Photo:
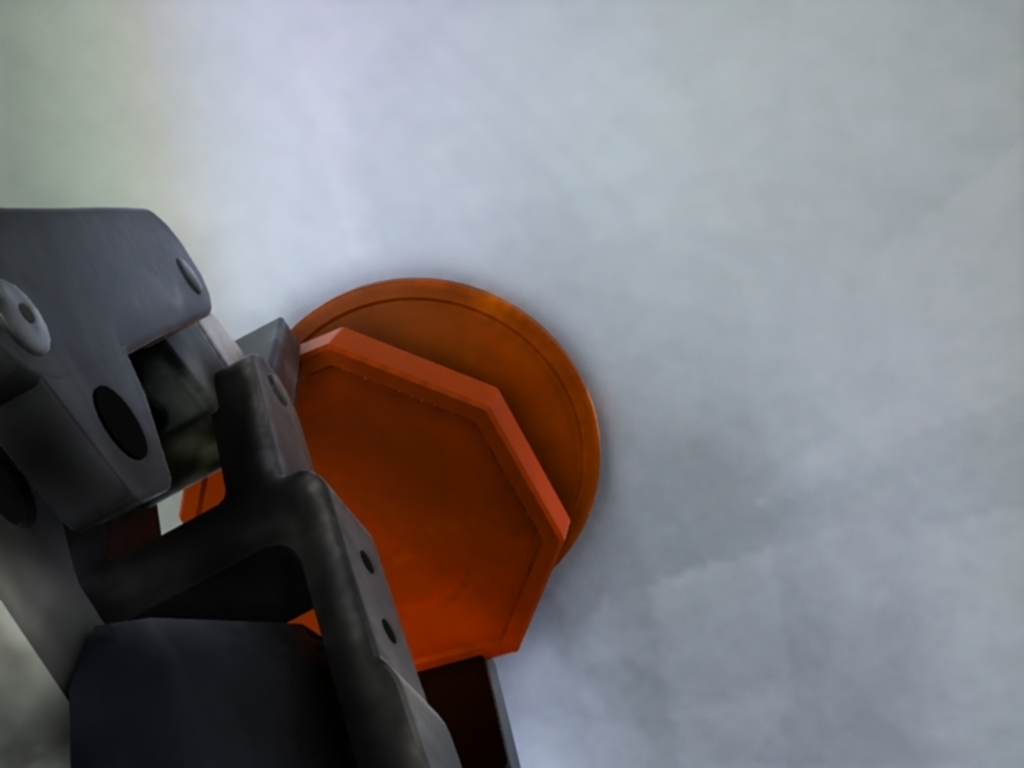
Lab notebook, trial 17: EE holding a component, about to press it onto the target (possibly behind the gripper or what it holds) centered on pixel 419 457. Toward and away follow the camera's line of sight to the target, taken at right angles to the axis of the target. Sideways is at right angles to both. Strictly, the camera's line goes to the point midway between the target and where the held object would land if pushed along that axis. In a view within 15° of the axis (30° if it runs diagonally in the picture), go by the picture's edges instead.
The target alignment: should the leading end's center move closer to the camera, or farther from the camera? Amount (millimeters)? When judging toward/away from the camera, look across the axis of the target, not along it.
closer, 6.3 mm
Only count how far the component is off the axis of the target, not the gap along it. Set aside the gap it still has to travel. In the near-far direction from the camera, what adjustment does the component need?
Move it nearer the camera.
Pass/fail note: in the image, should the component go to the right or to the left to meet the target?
To the right
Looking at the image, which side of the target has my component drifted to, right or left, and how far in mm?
Left, 2.9 mm
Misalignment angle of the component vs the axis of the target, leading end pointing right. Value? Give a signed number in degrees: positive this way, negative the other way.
+1
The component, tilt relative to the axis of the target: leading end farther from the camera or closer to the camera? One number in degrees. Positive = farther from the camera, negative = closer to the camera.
-12
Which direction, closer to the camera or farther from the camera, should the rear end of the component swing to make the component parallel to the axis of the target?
closer
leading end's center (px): (376, 506)
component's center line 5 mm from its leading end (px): (367, 523)
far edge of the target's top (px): (347, 599)
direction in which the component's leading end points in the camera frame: [0.20, -0.45, 0.87]
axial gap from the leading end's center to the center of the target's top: 13.3 mm
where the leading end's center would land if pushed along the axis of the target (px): (391, 478)
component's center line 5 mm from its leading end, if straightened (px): (370, 518)
